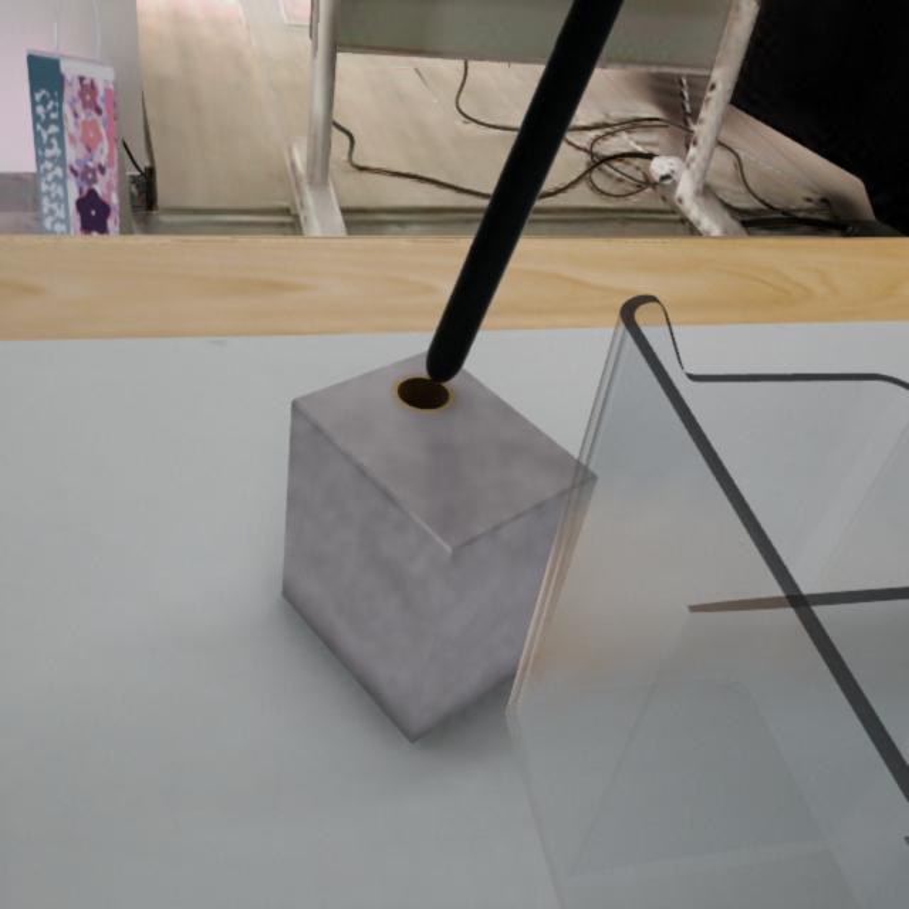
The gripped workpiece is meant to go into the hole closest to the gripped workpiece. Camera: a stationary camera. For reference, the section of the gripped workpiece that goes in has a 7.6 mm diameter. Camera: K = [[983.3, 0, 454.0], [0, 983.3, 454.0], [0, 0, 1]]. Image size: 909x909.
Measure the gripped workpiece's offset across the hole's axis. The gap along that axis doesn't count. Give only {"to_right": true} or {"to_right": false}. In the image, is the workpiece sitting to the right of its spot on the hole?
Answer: {"to_right": true}
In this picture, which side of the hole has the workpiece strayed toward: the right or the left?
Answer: It has strayed toward the right.
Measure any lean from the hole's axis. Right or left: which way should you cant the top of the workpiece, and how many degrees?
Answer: Left, 11 degrees
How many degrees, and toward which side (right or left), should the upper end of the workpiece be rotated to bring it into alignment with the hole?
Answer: 11° to the left
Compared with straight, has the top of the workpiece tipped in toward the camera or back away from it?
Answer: It has tipped 2 degrees back away from the camera.
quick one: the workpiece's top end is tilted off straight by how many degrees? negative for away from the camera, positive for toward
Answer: -2°
